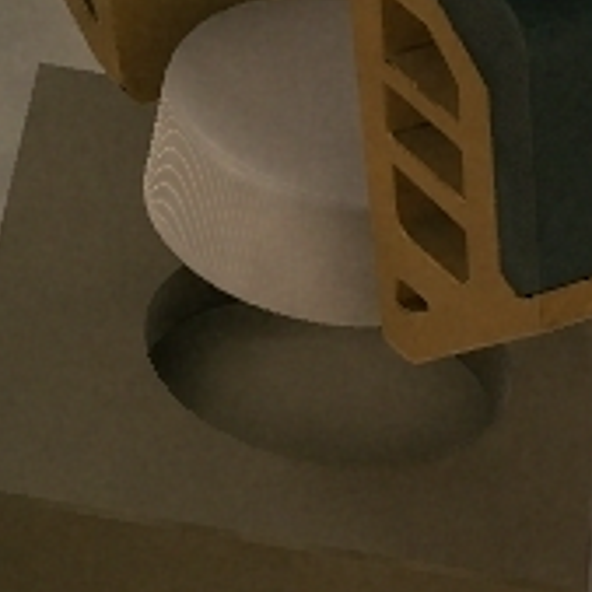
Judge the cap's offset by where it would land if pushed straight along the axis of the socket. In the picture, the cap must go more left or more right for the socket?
More right
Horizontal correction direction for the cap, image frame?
right
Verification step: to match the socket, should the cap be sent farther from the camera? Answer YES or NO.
YES
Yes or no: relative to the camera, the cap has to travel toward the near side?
No
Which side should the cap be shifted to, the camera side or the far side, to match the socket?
The far side, 4.1 mm.
